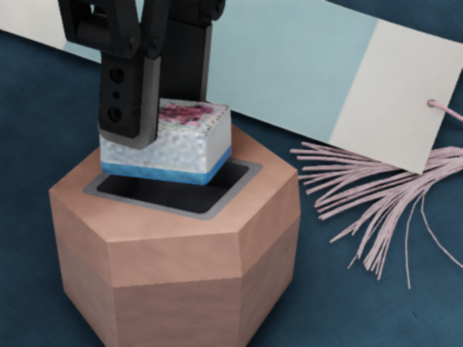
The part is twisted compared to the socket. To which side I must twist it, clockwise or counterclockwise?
Clockwise

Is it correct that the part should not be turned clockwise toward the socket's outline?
No

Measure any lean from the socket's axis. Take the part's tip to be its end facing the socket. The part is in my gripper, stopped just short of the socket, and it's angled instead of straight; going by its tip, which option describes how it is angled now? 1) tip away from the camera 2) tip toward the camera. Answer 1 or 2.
2

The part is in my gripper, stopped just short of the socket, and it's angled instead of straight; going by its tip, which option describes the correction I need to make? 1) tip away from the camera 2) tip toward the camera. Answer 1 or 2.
1

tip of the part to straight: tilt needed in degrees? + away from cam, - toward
+6°

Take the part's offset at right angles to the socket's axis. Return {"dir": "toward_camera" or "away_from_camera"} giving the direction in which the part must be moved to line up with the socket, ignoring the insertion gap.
{"dir": "toward_camera"}

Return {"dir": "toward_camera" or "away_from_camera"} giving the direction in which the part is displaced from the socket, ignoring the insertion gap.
{"dir": "away_from_camera"}

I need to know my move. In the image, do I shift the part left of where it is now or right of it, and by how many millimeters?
Right of it, 2 mm

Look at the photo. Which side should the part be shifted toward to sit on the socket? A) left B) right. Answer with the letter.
B

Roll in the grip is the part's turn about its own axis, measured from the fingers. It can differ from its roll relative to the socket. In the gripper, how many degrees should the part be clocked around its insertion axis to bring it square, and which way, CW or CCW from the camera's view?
10° CW

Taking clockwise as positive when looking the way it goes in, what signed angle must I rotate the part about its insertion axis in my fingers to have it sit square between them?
10°

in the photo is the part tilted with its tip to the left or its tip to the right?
left

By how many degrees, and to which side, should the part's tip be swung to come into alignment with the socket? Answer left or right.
4 degrees, right
